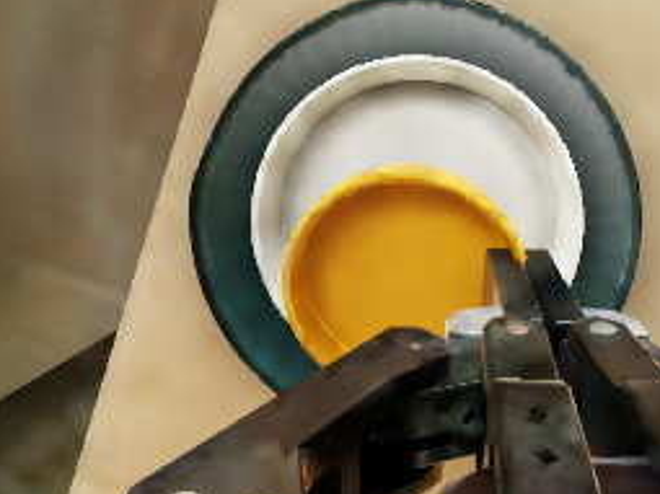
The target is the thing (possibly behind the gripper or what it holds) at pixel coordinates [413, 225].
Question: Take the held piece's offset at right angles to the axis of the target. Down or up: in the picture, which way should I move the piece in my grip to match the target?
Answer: up

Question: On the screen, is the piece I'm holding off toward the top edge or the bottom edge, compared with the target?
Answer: bottom

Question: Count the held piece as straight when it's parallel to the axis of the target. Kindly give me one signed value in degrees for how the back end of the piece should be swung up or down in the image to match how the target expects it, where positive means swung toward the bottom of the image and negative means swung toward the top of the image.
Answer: -12°

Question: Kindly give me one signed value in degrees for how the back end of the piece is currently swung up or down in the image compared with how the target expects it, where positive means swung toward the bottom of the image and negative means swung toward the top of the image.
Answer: +12°
